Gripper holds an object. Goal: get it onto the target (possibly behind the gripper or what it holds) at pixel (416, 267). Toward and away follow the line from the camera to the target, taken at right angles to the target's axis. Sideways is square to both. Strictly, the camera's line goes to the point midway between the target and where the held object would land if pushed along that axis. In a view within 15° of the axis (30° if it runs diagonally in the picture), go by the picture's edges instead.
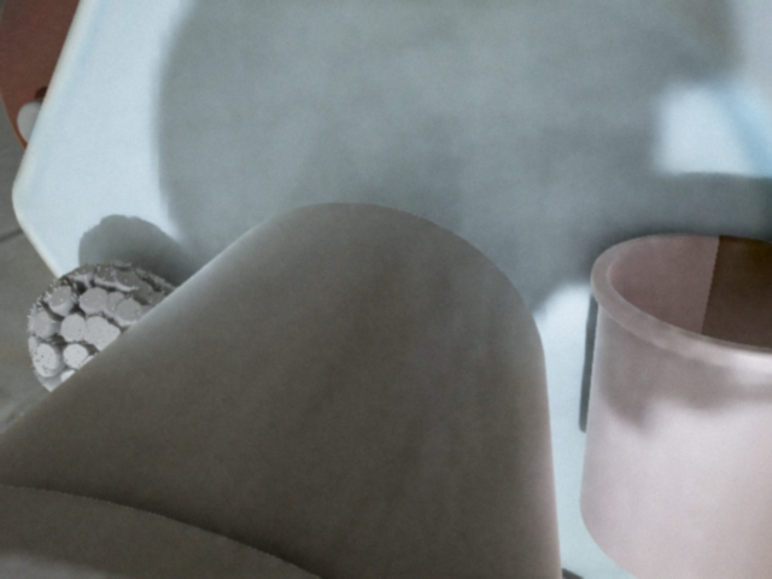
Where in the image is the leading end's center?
(367, 361)
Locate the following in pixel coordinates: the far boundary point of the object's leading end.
(304, 464)
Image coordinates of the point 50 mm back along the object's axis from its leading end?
(329, 449)
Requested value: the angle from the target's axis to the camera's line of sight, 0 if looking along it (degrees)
24 degrees
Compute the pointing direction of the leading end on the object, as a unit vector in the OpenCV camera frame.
[0.23, -0.51, 0.83]
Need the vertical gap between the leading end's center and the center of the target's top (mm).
82.7 mm
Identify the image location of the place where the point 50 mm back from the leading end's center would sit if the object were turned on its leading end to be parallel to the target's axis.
(326, 431)
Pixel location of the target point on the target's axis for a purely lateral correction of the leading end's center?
(371, 343)
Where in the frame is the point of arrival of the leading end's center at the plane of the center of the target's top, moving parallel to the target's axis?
(412, 283)
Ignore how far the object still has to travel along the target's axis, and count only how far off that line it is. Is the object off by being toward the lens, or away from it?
Away from the lens, 8.1 mm.
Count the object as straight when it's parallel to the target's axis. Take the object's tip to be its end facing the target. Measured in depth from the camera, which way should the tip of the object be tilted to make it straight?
Away from the camera
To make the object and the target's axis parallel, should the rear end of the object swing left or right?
Left
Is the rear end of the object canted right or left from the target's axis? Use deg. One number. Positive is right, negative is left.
4
